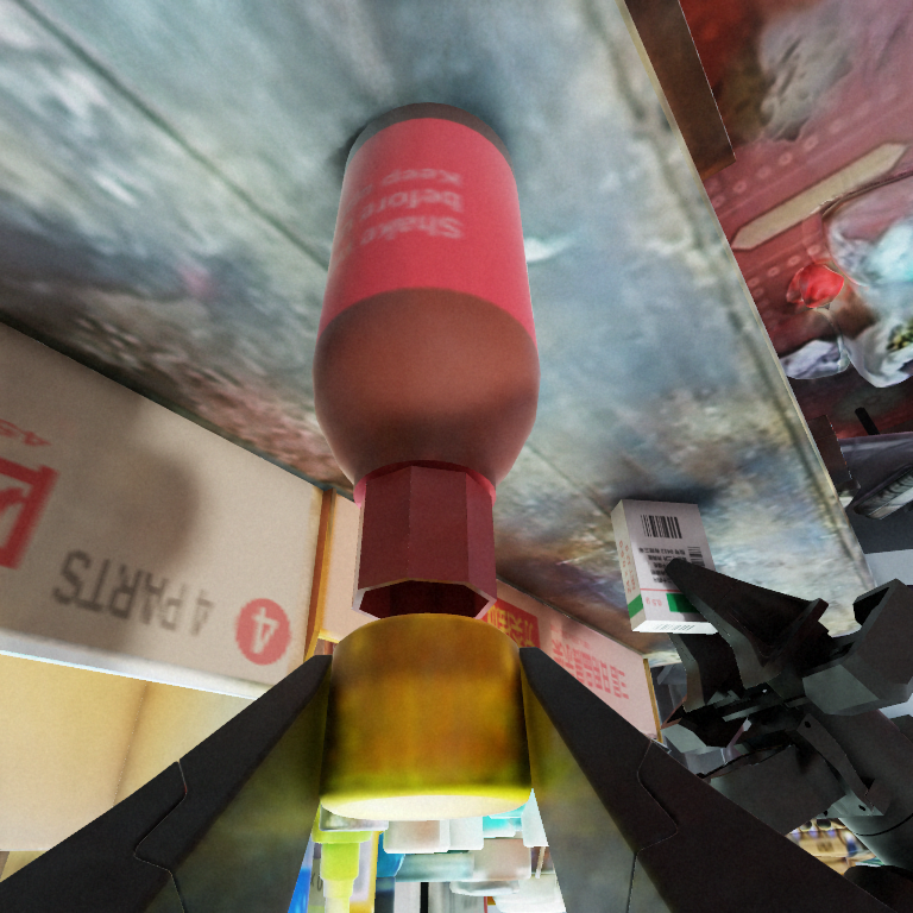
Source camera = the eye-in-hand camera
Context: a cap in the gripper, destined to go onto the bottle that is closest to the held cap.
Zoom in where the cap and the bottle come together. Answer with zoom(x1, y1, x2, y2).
zoom(210, 520, 560, 870)
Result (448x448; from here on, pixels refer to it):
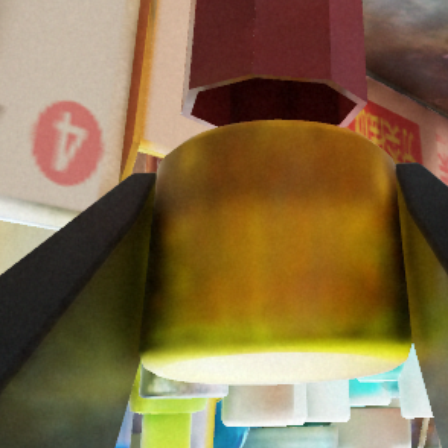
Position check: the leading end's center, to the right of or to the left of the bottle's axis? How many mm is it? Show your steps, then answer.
Leading end at (277, 160), bottle at (272, 109)
Gap along the axis ≈ 7.8 mm
Pushed straight on, it lands at (278, 109)
Its miss has a component of 5.1 px right
Scale that way ≈ 6.58 px/mm
Offset = 5.1 / 6.58 = 0.8 mm
Answer: Right, 0.8 mm
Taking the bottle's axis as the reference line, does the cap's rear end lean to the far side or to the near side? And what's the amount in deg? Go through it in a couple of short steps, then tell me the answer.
If it were straight, the cap would be seen about 74° from end-on
It's seen about 70° from end-on
Its rear end leans 74 - 70 = 4° to the near side, so its leading end points to the far side
Answer: Near side, 4°
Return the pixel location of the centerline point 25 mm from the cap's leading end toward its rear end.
(276, 357)
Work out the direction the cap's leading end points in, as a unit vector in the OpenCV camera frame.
[-0.03, -0.79, 0.61]
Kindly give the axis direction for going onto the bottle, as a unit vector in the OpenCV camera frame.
[-0.02, -0.83, 0.56]
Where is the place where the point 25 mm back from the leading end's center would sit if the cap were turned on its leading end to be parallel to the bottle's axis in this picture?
(274, 358)
